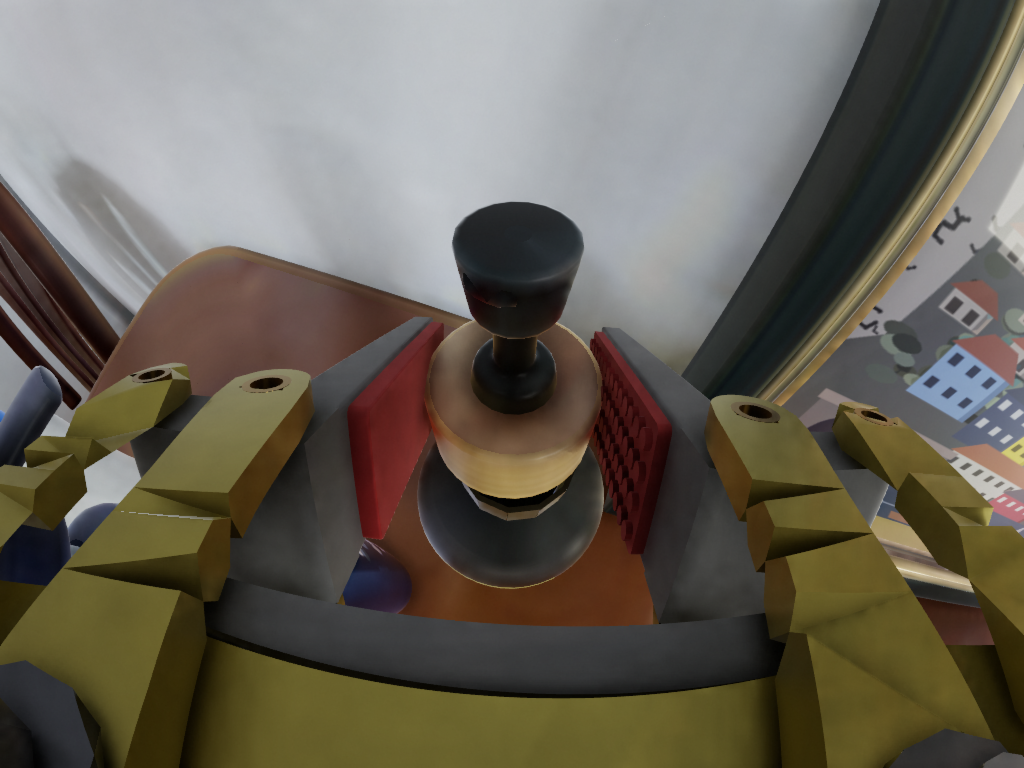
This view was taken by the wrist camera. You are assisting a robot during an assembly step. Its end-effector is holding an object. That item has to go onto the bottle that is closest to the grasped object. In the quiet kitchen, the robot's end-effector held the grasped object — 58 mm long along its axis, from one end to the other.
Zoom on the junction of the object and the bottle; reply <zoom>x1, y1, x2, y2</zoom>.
<zoom>310, 120, 760, 570</zoom>
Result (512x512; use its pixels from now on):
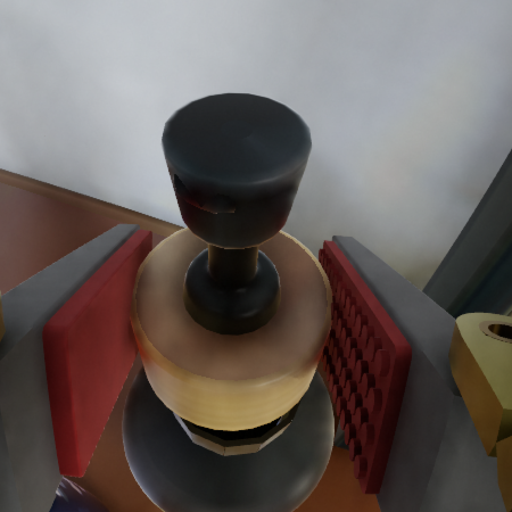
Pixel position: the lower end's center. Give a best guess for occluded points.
[229, 350]
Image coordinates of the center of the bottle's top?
[235, 377]
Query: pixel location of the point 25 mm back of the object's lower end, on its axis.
[232, 283]
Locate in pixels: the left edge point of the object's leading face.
[144, 341]
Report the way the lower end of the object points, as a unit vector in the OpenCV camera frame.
[-0.02, 0.55, 0.83]
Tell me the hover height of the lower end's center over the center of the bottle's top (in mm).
6.4 mm
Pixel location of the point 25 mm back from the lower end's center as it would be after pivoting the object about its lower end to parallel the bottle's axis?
[234, 305]
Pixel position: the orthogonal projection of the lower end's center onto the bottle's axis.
[236, 369]
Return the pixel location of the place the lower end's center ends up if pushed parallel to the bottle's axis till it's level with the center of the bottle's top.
[229, 359]
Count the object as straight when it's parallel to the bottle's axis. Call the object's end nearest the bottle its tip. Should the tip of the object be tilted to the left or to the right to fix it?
The tip should be tilted to the left.
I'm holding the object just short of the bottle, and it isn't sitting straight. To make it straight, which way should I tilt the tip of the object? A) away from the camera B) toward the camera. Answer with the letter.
A
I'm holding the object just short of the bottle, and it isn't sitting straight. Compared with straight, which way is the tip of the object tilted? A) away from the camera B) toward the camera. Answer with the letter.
B
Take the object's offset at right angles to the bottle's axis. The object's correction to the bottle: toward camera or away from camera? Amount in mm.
Toward camera, 4.0 mm.
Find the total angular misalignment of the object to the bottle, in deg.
10°
